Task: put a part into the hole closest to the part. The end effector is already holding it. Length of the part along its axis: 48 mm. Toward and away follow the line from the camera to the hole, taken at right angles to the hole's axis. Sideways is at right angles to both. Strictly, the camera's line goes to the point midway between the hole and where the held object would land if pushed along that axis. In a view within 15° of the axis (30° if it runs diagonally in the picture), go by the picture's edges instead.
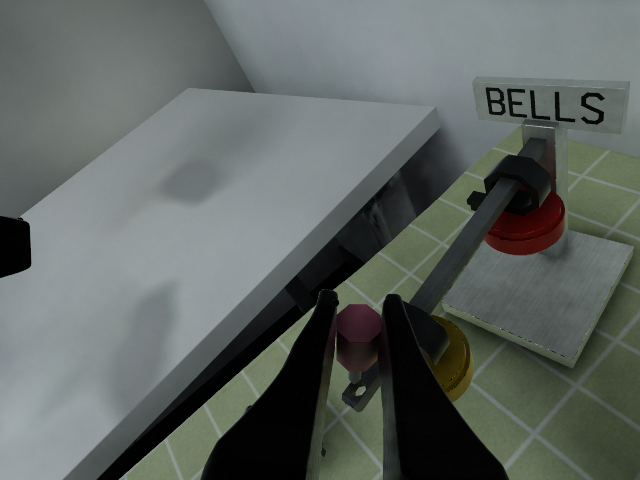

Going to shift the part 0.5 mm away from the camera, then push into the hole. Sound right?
Not yet. That move goes the wrong way. Tilt the part's rear end 16° left and 14° away from the camera, pivoting on its lower end. Move the part 0.5 mm towards the camera. Then guide it straight in.
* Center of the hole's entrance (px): (357, 387)
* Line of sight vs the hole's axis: 30°
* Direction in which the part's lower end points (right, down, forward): [0.03, 0.66, 0.75]
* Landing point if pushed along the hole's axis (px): (357, 386)
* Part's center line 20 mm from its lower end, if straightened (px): (337, 359)
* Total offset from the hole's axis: 0.6 mm
